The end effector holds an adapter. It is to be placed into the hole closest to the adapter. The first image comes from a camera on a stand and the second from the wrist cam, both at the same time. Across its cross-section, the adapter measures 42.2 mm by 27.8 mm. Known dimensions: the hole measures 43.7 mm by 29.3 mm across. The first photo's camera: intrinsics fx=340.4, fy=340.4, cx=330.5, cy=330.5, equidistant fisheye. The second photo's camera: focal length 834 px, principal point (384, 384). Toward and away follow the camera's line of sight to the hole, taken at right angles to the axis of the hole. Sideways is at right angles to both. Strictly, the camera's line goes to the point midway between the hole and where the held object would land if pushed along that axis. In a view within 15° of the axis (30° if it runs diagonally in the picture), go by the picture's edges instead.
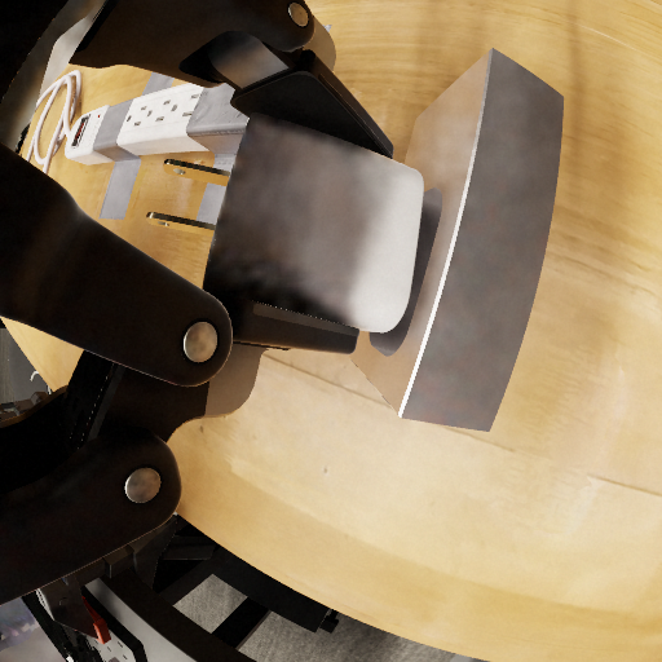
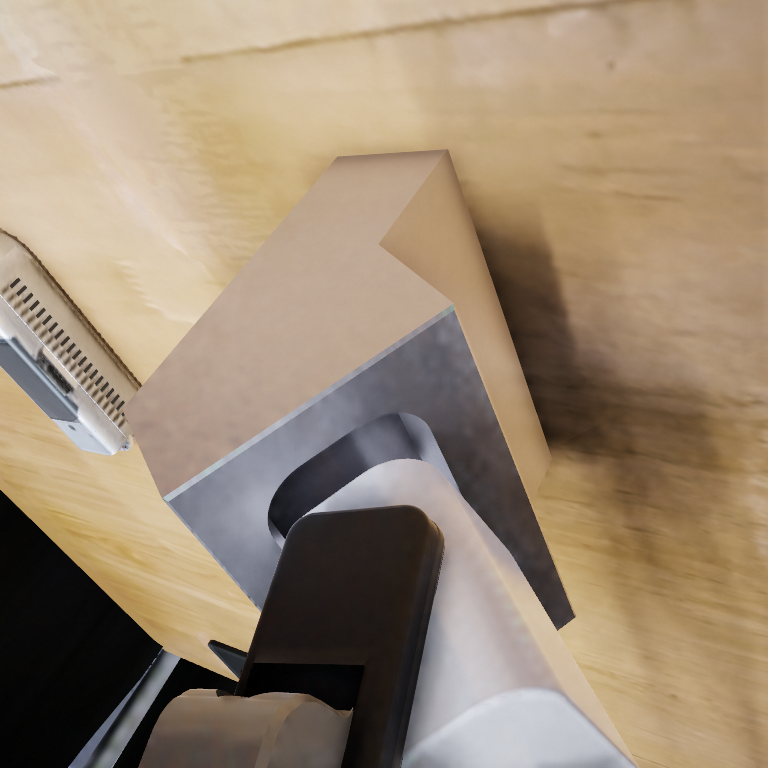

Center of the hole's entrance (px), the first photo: (402, 269)
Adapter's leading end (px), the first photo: (387, 250)
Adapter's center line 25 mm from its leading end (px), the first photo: (294, 222)
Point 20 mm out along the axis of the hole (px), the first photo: (328, 246)
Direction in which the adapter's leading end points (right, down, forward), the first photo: [0.92, 0.18, 0.36]
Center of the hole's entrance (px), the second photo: (381, 530)
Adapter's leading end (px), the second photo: (405, 560)
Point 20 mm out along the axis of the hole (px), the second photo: (444, 613)
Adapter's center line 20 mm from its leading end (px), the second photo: (450, 658)
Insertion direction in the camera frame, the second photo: [-0.46, -0.48, 0.75]
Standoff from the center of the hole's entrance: 5.0 mm
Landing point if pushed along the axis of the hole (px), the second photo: (391, 541)
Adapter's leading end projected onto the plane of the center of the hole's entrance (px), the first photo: (405, 256)

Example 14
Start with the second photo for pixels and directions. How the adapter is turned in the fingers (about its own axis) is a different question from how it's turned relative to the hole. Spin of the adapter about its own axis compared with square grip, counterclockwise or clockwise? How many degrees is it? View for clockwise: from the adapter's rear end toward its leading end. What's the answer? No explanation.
Counterclockwise, 1.4°

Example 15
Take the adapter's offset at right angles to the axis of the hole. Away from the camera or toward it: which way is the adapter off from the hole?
away

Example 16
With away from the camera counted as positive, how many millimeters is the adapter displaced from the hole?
3.6 mm

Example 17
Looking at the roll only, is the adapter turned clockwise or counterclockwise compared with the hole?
Counterclockwise

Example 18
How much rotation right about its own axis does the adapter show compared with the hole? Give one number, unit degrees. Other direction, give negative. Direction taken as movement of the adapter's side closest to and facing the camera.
-10.1

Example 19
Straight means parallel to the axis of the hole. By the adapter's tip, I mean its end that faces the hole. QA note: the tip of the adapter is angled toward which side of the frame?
Right

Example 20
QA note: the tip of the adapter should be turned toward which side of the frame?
Left
